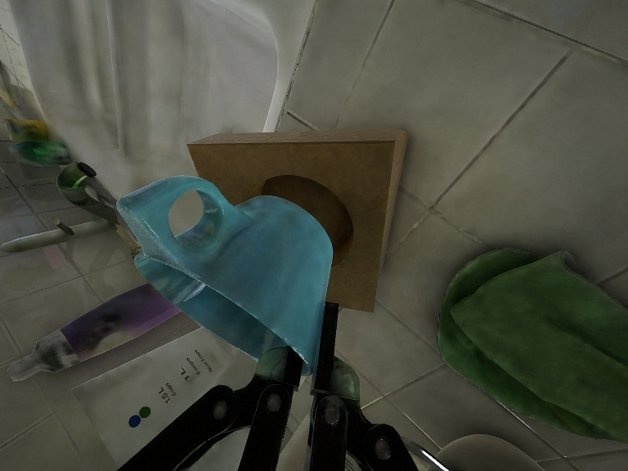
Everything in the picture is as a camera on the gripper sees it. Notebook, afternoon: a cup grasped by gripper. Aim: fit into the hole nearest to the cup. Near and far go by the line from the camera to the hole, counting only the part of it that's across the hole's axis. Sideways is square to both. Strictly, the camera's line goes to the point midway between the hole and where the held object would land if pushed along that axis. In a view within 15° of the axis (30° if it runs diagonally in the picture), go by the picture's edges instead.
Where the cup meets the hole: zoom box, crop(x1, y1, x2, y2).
crop(160, 110, 420, 370)
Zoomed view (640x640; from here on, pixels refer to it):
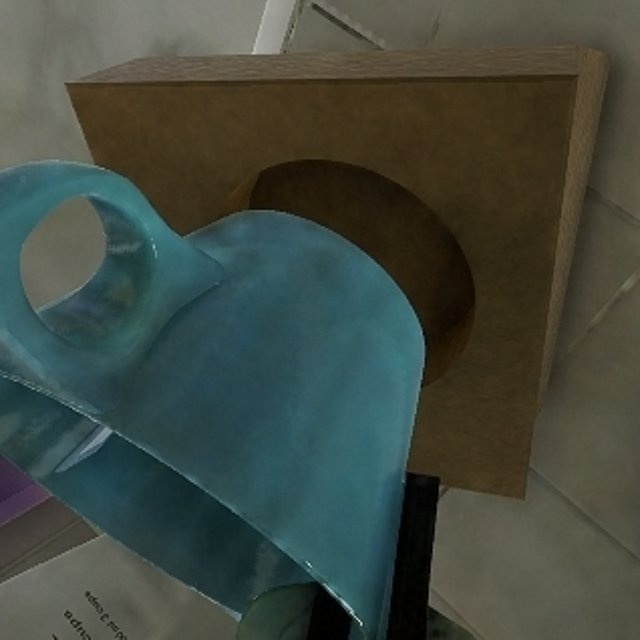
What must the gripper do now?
Tilt the cup's rear end 4° right and 14° to the near side, pivoting on its leading end. Shift the cup 3.3 mm right and 0.6 mm to the far side. Then slide it straight in.
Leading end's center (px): [312, 312]
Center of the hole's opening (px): [336, 295]
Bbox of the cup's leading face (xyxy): [208, 207, 426, 394]
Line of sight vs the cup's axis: 56°
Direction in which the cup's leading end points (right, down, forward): [0.42, -0.66, 0.62]
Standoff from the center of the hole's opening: 12.2 mm
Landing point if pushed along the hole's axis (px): [327, 288]
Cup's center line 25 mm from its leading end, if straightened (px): [274, 373]
